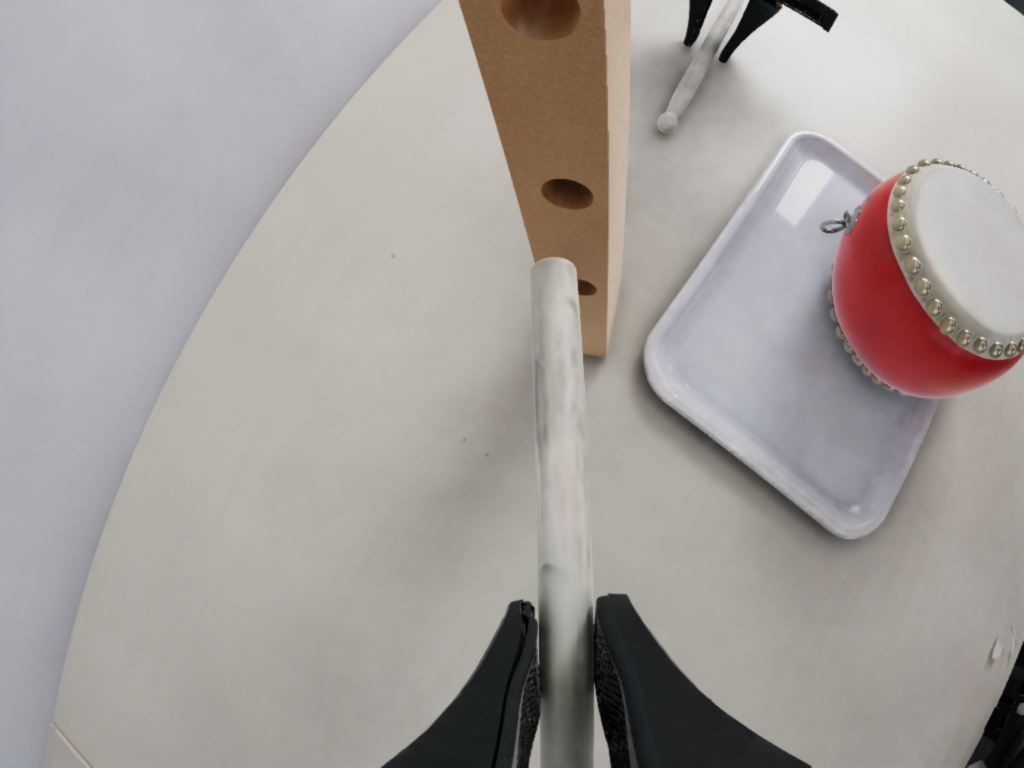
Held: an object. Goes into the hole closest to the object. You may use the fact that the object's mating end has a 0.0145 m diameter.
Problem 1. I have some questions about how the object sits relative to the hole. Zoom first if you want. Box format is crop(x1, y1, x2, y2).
crop(360, 100, 650, 390)
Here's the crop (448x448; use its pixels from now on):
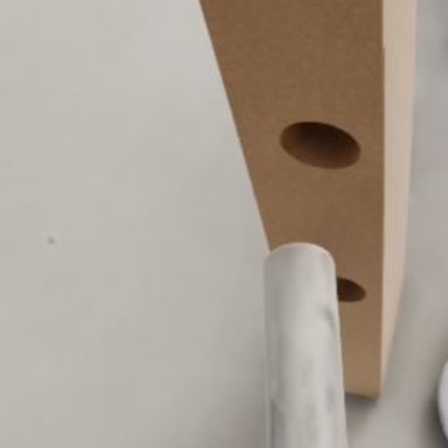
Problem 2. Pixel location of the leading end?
x=297, y=256
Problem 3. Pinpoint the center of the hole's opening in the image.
x=320, y=146
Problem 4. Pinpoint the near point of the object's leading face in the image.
x=301, y=238
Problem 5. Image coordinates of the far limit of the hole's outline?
x=315, y=167
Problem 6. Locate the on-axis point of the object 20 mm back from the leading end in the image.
x=302, y=346
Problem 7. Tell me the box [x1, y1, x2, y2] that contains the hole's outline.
[279, 121, 361, 169]
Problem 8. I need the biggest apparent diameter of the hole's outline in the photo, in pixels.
83
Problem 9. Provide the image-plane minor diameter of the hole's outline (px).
44
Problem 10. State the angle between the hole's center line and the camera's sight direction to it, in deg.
57
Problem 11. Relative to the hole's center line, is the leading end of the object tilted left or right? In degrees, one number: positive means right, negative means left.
-14
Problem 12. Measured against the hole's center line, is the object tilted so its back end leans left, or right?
Right
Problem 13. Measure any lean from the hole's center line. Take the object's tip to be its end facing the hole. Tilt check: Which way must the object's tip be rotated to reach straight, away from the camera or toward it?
The tip must be rotated 6° toward the camera.
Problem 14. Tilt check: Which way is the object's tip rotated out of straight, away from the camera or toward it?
The tip is rotated 6° away from the camera.
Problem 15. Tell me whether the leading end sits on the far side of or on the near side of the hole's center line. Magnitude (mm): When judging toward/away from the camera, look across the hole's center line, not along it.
9 mm to the far side
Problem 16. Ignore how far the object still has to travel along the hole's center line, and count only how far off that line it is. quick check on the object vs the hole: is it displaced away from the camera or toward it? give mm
away from the camera, 9 mm
